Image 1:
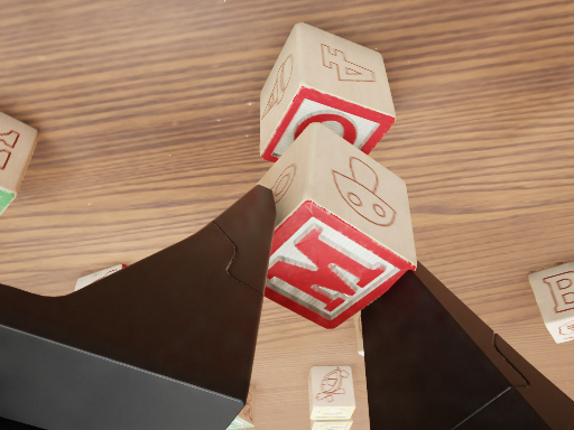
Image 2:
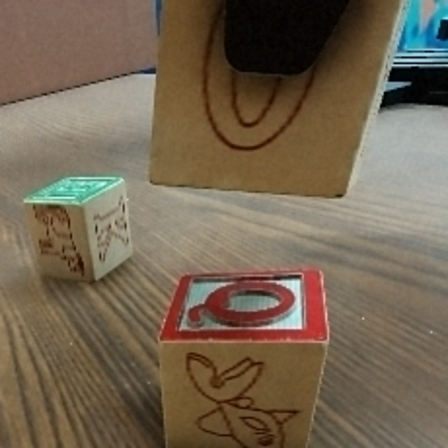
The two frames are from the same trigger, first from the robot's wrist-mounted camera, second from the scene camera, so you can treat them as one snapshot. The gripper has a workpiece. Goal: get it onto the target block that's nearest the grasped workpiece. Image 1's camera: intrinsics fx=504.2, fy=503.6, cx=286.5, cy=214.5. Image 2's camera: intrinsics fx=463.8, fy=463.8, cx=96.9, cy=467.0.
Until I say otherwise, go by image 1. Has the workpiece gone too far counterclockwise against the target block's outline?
No
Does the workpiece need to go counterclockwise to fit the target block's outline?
Yes
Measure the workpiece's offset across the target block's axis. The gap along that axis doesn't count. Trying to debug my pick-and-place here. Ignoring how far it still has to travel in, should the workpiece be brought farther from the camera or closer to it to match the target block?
Farther
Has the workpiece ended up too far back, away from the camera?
No
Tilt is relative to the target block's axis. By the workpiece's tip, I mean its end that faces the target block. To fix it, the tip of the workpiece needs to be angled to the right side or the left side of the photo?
It needs to be angled to the left side.
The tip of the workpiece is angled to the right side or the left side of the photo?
It is angled to the right side.
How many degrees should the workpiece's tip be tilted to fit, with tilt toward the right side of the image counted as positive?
-5°
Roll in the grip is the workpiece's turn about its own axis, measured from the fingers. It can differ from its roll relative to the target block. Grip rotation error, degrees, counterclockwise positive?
-10°
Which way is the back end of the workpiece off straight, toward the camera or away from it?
Toward the camera, by 12°.
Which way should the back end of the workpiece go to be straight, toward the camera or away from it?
Away from the camera, by 12°.
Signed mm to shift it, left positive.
-1.5 mm
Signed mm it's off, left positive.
1.5 mm
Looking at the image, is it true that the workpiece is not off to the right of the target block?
Yes
